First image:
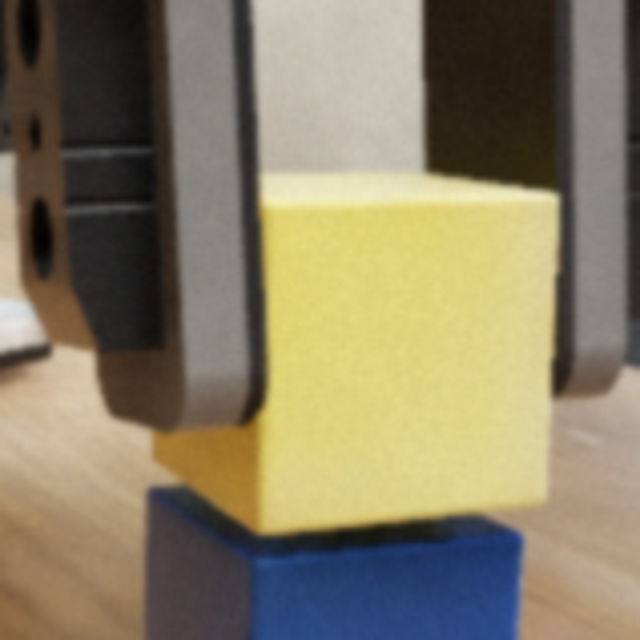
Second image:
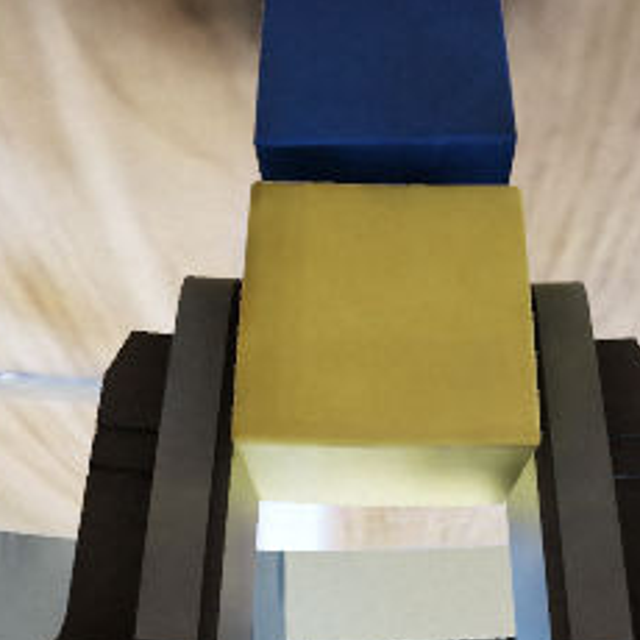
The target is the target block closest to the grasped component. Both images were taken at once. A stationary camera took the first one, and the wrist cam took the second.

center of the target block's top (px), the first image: (328, 507)
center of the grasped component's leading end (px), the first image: (339, 483)
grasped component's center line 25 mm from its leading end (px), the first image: (346, 192)
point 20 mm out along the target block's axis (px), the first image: (337, 281)
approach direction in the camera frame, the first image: [-0.04, 0.98, 0.18]
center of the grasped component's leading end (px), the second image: (384, 241)
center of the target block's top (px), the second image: (386, 207)
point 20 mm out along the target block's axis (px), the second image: (391, 388)
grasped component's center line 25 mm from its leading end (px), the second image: (384, 472)
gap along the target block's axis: 2.8 mm
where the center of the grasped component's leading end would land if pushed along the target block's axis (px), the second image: (383, 218)
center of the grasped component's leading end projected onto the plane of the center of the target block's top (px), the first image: (338, 515)
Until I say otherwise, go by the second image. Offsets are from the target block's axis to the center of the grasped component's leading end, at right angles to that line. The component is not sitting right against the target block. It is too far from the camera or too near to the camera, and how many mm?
Too far from the camera, by 2.6 mm.
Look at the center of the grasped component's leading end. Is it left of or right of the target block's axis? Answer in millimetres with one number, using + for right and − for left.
-0.3
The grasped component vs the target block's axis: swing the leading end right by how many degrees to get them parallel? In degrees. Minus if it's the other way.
-2
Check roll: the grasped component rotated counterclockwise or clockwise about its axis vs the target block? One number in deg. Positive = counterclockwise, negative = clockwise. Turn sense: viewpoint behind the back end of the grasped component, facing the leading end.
-1
